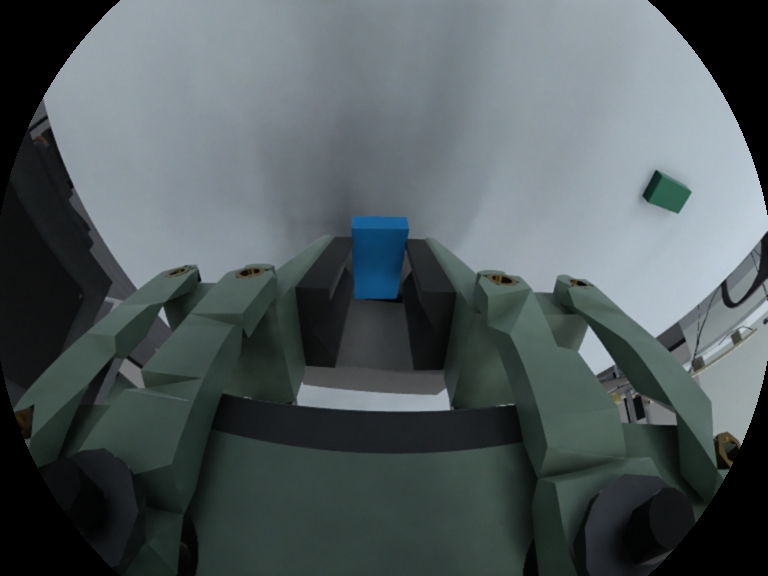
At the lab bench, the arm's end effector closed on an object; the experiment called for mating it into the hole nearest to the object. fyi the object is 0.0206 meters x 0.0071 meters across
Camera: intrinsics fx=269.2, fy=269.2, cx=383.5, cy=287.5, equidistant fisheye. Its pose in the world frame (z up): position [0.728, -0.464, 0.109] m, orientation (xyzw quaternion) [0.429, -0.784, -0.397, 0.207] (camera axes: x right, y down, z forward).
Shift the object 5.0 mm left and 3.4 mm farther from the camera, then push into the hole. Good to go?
Not yet. That move goes the wrong way. Swing the object's rear end 5° right, pivoting on its leading end. Turn it 4° clockwise, as seen from its rear end. Move the object 5.0 mm right and 3.4 mm farther from the camera. Then guide it straight in.
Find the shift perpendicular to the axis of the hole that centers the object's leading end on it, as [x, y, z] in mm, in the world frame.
[-3.7, -4.1, -2.4]
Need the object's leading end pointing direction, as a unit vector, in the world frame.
[-0.80, 0.60, 0.00]
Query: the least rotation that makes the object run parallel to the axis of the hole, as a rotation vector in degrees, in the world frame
[0, 0, -5]
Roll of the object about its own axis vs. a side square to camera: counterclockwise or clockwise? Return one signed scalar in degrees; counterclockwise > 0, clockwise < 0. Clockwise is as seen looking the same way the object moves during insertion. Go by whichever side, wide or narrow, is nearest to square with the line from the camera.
5
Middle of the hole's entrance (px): [385, 294]
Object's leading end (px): [375, 293]
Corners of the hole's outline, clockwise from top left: [364, 285], [406, 290], [407, 304], [362, 299]
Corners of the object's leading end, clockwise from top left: [354, 287], [395, 287], [396, 299], [353, 299]
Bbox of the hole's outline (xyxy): [362, 285, 407, 304]
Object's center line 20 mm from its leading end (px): [377, 265]
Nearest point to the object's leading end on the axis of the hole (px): [386, 290]
